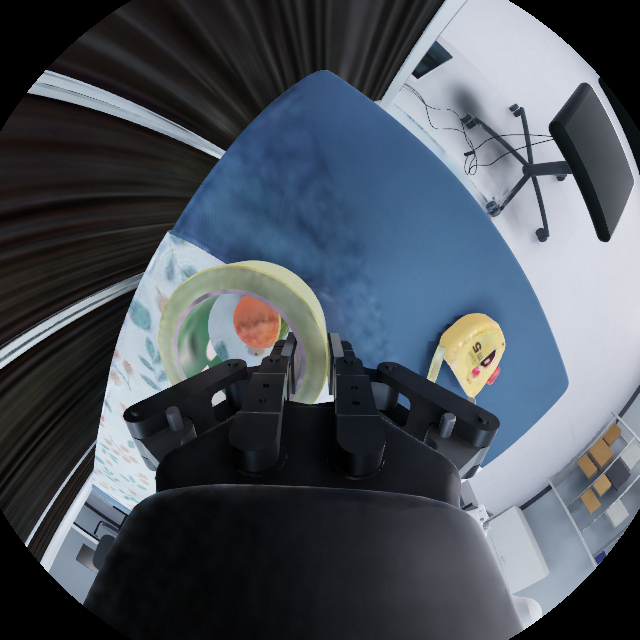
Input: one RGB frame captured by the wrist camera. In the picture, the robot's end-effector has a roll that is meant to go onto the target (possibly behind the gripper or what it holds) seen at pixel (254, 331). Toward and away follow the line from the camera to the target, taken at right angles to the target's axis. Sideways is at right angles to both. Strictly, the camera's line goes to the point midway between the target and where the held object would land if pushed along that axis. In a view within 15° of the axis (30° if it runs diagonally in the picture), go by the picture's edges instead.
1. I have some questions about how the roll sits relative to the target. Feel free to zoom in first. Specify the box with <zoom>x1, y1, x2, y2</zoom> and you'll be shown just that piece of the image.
<zoom>150, 230, 330, 410</zoom>
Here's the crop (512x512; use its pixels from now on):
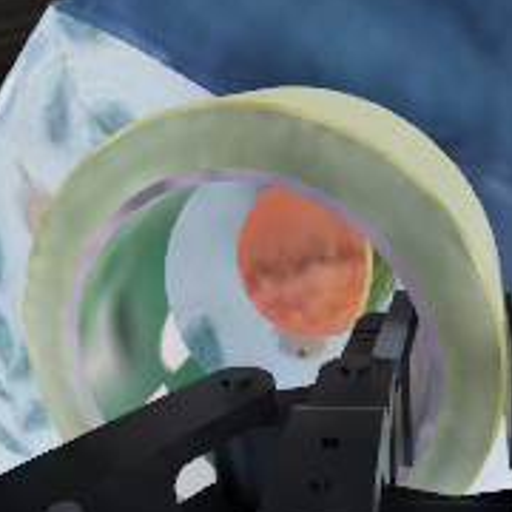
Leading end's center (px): (297, 292)
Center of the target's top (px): (298, 289)
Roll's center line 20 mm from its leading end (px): (277, 320)
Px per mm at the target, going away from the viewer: 3.3
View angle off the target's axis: 29°
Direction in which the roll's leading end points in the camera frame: [0.00, -0.27, 0.96]
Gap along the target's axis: 8 mm
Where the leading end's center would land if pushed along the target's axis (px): (304, 279)

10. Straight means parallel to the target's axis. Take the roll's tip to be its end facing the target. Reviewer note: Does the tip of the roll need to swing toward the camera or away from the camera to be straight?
The tip needs to swing 6° toward the camera.

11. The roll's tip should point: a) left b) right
a

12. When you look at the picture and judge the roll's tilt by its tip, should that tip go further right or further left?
The tip should go further left.

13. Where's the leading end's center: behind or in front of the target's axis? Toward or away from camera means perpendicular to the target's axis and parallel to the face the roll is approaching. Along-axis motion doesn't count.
In front

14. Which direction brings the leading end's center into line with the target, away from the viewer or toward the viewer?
Away
